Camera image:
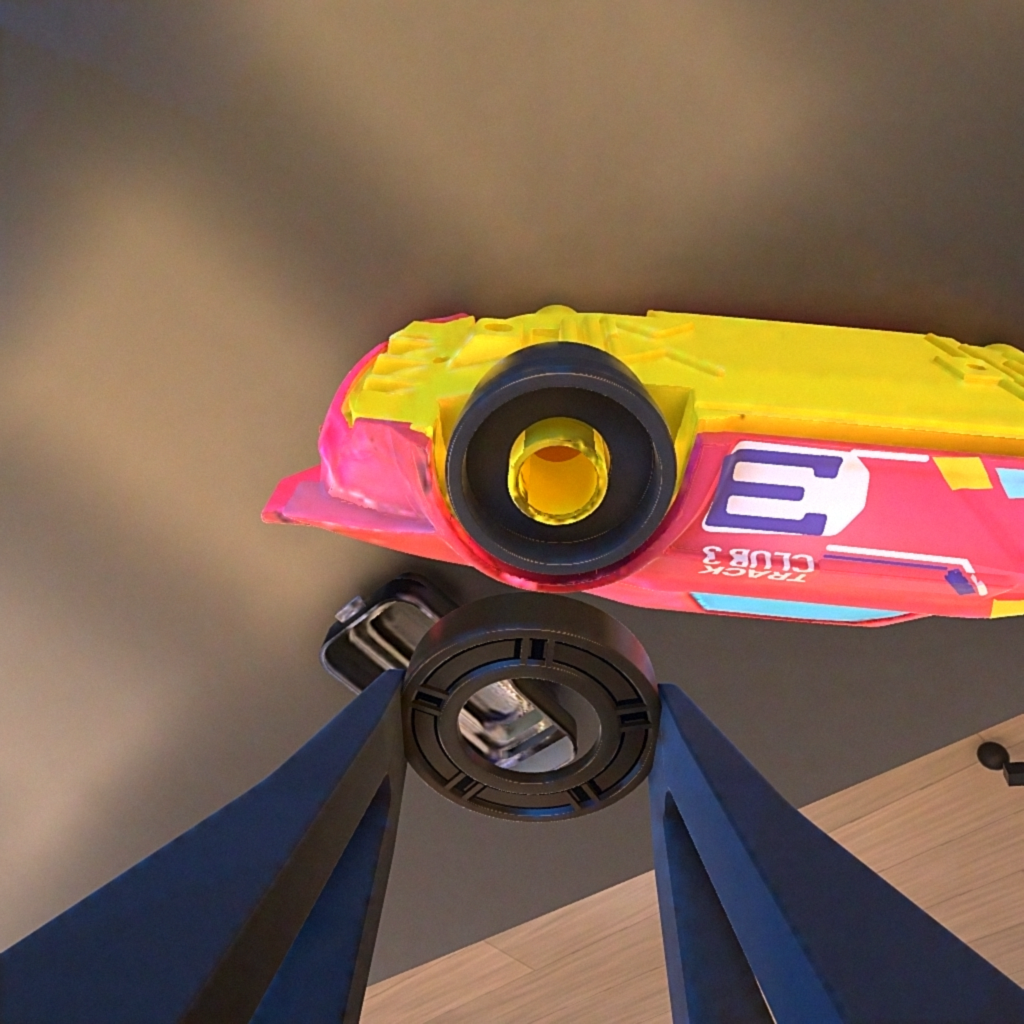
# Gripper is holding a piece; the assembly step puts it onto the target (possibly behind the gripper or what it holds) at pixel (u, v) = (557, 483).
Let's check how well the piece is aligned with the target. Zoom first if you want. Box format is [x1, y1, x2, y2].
[300, 250, 900, 850]
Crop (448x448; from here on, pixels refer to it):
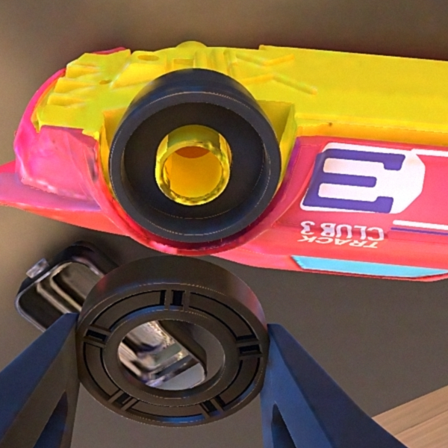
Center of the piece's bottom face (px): (172, 330)
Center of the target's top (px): (192, 174)
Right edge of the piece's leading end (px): (265, 333)
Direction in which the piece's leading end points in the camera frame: [0.05, -0.49, 0.87]
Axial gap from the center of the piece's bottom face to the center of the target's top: 45.5 mm
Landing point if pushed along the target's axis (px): (176, 213)
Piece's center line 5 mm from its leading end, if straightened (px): (171, 348)

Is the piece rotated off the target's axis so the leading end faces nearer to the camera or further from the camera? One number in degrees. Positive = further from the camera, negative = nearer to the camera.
1

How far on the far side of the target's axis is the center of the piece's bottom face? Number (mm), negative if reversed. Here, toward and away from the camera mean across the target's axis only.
12.7

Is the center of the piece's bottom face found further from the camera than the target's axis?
Yes
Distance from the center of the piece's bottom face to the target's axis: 13.4 mm
